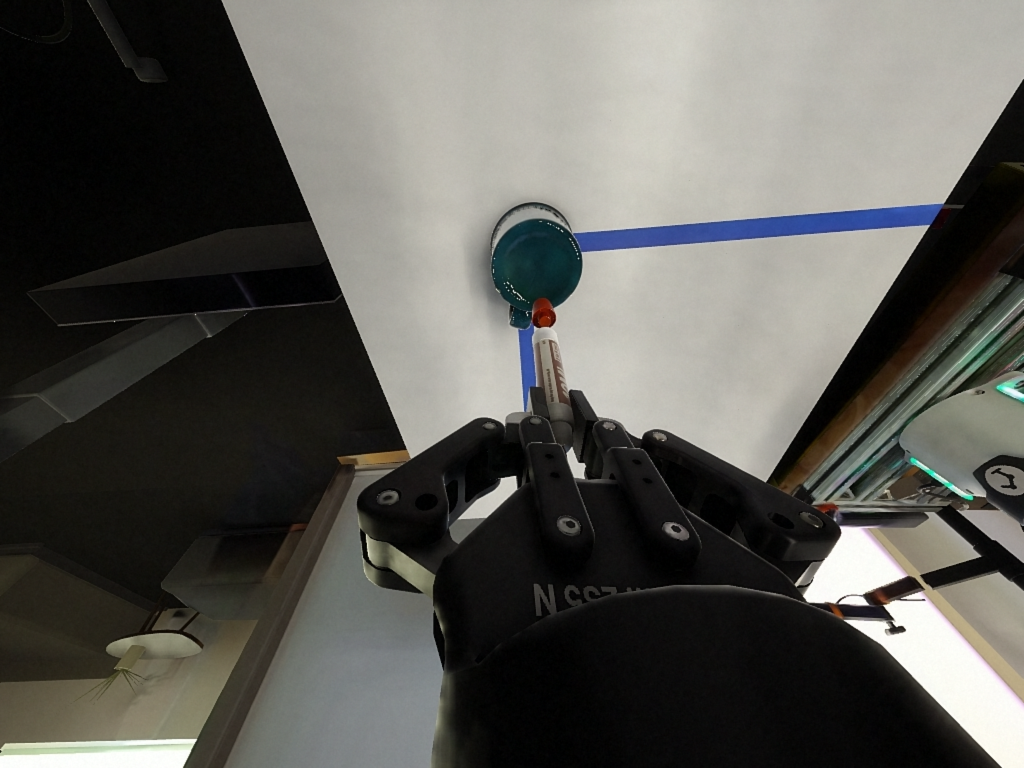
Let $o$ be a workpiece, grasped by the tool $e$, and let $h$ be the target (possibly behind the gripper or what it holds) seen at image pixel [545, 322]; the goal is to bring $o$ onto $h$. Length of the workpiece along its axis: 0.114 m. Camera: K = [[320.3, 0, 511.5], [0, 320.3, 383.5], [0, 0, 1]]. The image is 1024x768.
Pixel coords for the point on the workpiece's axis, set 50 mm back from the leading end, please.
[550, 379]
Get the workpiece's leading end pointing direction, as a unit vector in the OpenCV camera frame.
[0.01, -0.60, 0.80]
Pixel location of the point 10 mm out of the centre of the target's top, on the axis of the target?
[546, 328]
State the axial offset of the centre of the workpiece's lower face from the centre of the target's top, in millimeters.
16.4 mm
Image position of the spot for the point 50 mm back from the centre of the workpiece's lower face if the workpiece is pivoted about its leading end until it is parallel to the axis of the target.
[552, 379]
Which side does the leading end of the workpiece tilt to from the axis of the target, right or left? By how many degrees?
Right, 0.9°
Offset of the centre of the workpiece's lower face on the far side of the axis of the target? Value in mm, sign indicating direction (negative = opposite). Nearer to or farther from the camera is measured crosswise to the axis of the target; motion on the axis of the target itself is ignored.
4.0
